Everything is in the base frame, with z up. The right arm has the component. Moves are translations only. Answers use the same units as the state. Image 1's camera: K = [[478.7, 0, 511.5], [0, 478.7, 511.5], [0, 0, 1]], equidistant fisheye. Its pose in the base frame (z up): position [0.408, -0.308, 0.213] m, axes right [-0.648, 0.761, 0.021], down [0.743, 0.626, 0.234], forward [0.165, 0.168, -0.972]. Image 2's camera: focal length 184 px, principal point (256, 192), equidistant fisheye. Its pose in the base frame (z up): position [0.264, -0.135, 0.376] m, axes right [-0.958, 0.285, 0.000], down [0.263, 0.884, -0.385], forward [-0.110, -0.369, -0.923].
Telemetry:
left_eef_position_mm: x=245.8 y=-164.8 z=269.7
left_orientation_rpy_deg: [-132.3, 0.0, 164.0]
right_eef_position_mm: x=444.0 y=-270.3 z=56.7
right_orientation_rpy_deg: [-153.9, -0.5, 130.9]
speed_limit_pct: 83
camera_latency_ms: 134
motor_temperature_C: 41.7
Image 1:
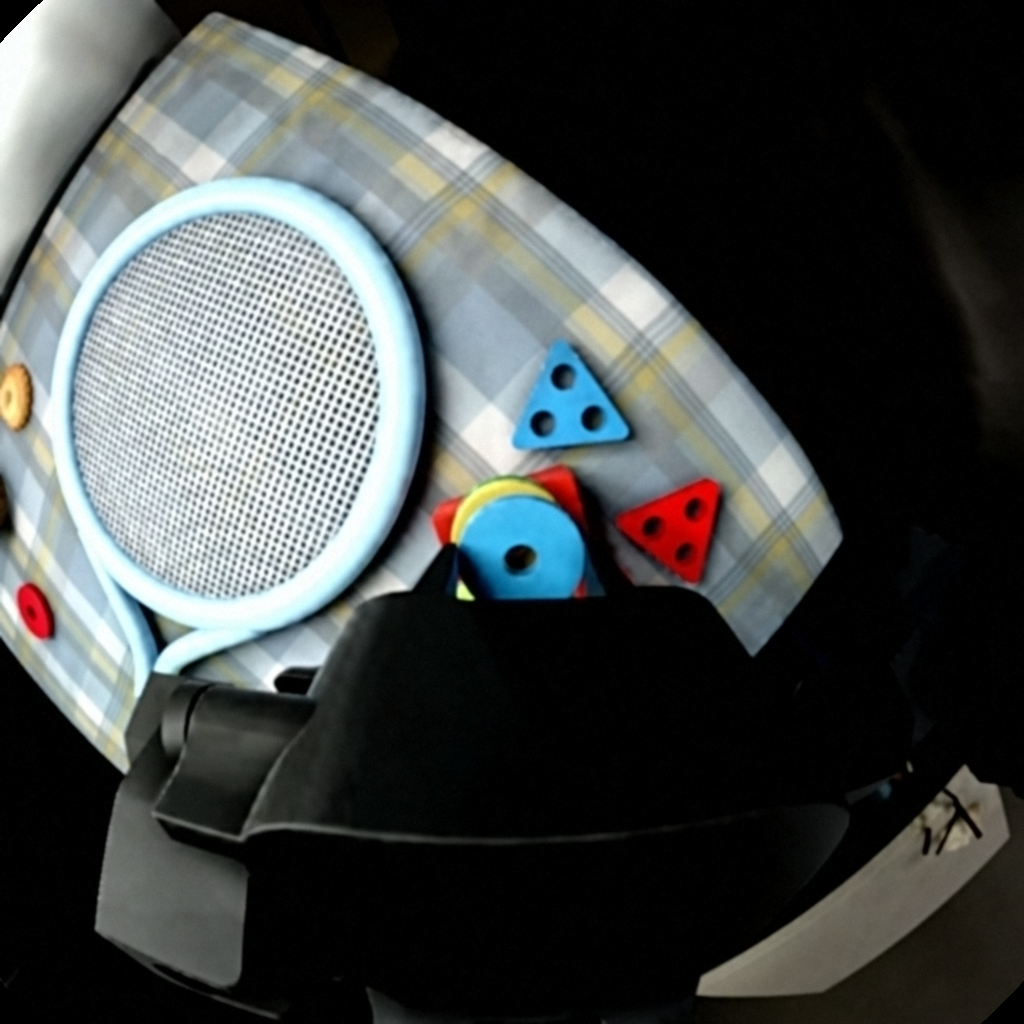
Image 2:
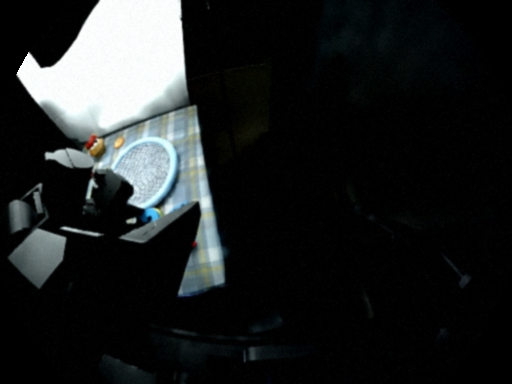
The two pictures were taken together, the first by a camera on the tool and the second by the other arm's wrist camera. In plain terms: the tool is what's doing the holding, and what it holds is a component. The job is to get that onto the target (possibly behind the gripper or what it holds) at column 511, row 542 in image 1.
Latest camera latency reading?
134 ms
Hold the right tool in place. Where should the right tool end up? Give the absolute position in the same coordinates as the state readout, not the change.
x=444.0 y=-270.3 z=56.7
